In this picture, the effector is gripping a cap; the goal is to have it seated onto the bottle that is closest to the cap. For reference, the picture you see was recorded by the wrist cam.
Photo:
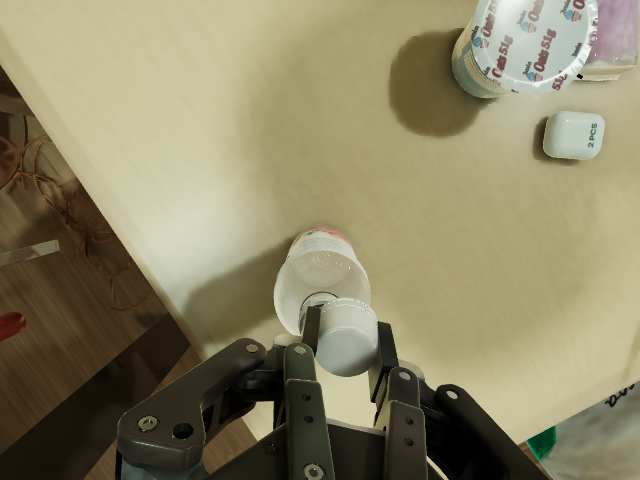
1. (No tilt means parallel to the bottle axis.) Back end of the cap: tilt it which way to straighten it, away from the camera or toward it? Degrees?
Toward the camera, 15°

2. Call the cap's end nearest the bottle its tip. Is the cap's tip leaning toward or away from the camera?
It's leaning toward the camera.

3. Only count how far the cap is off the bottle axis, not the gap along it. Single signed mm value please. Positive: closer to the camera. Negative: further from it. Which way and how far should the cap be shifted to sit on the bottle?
-2.2

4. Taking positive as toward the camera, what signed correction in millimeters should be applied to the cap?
-2.2 mm

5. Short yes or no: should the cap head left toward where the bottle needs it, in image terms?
Yes

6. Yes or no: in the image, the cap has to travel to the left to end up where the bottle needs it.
Yes

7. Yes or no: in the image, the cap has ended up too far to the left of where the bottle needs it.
No

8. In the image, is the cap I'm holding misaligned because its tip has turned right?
Yes

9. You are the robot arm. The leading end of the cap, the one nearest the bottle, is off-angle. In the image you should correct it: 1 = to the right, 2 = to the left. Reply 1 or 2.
2
